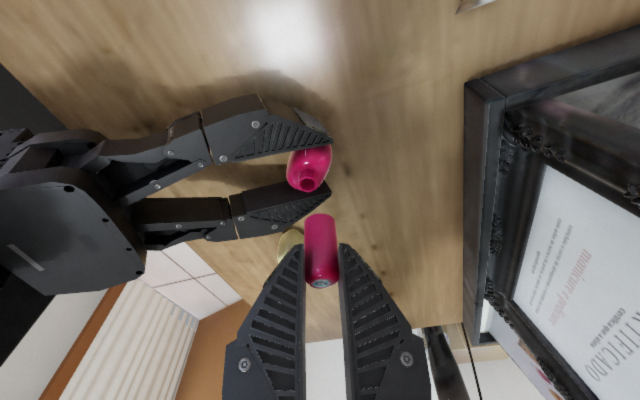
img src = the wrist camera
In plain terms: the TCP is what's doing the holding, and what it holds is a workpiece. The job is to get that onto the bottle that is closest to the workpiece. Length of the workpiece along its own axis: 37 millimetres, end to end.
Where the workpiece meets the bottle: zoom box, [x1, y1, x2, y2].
[260, 160, 430, 330]
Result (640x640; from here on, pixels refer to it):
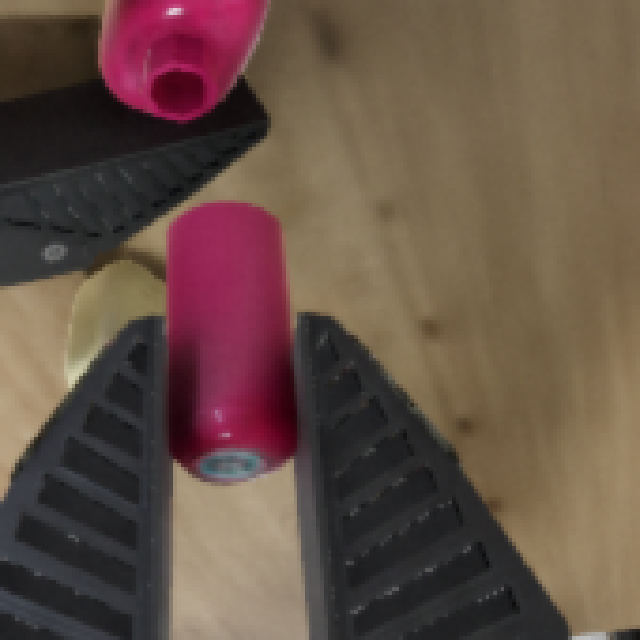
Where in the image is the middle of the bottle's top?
(178, 92)
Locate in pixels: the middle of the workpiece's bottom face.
(225, 235)
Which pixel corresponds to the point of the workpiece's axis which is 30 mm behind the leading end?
(232, 417)
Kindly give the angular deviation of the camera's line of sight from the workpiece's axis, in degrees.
53°
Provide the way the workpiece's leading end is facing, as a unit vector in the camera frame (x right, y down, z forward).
[-0.04, -0.75, 0.66]
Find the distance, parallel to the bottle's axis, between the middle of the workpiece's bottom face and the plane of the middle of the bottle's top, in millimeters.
33.0 mm
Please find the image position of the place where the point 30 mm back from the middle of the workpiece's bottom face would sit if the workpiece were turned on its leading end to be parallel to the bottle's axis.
(227, 404)
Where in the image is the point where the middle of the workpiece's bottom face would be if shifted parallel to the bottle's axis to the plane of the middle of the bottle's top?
(223, 98)
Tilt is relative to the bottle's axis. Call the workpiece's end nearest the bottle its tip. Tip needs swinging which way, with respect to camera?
Away from the camera.
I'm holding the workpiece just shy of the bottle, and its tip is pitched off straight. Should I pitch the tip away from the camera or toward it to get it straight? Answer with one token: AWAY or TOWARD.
AWAY
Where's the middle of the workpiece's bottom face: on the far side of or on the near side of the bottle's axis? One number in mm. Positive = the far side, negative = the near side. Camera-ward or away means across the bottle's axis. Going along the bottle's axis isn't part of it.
1.2
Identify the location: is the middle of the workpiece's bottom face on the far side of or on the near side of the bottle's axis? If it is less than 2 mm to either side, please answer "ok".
ok
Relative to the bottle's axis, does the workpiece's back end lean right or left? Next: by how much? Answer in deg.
Right, 2°
